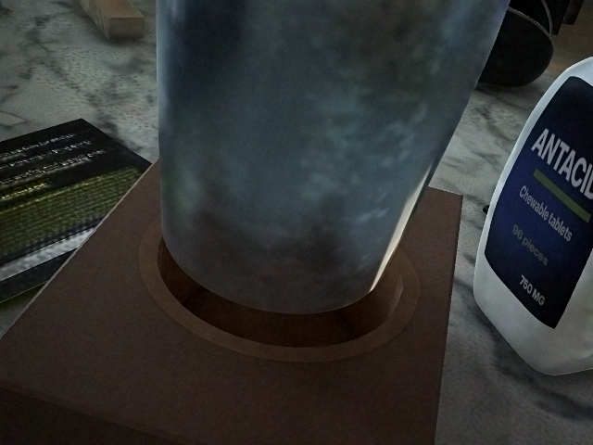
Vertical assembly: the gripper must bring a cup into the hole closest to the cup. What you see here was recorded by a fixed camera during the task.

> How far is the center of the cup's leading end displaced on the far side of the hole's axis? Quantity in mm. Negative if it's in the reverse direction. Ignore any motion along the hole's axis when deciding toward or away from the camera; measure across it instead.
-8.6

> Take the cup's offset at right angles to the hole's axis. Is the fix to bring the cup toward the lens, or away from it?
Away from the lens, 8.6 mm.

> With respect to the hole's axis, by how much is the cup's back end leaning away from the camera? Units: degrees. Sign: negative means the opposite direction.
-1

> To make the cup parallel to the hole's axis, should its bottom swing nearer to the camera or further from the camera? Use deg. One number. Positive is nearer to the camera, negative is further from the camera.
1

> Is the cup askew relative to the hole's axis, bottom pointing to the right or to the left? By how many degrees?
Left, 1°

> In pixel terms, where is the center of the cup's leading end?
x=277, y=243

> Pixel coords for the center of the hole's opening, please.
x=282, y=261

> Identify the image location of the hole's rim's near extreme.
x=267, y=344

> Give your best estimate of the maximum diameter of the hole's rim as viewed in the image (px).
248 px

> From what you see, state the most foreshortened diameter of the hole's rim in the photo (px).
147 px

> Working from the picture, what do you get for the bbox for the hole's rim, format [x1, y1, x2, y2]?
[157, 195, 402, 347]

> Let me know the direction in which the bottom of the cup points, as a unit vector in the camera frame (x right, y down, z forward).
[-0.18, 0.81, 0.56]

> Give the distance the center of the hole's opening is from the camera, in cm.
23.6 cm

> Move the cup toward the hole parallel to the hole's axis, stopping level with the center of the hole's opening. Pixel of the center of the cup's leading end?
x=270, y=277

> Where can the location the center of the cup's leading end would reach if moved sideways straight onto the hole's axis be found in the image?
x=288, y=228
